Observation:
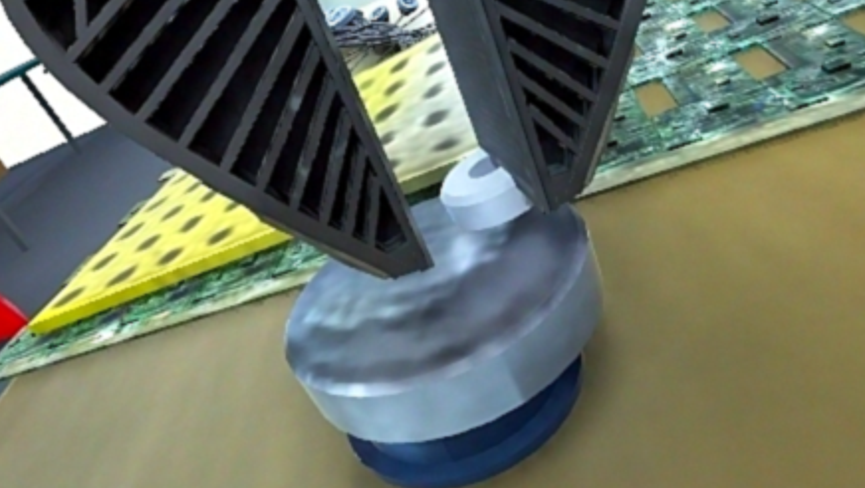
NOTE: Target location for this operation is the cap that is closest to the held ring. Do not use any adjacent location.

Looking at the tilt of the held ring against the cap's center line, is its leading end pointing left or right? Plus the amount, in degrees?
right, 6 degrees
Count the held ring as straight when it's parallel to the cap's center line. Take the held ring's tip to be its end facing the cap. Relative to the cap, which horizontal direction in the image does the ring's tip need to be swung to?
Left
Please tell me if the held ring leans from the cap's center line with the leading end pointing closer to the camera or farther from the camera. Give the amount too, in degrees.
closer, 1 degree
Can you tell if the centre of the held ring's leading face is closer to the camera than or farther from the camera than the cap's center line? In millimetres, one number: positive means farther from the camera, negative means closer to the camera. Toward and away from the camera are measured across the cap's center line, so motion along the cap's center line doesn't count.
2.0
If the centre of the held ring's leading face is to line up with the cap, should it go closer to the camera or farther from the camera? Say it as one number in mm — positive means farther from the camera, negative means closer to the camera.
-2.0
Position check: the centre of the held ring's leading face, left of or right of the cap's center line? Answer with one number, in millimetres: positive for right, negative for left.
14.4
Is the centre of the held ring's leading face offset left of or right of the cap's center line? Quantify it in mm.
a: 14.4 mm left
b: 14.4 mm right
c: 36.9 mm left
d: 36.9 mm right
b
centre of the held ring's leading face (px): [503, 194]
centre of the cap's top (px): [425, 270]
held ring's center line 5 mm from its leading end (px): [487, 165]
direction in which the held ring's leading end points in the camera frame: [0.47, 0.74, 0.47]
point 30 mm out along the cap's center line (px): [329, 75]
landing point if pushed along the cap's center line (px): [514, 223]
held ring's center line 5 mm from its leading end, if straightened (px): [491, 163]
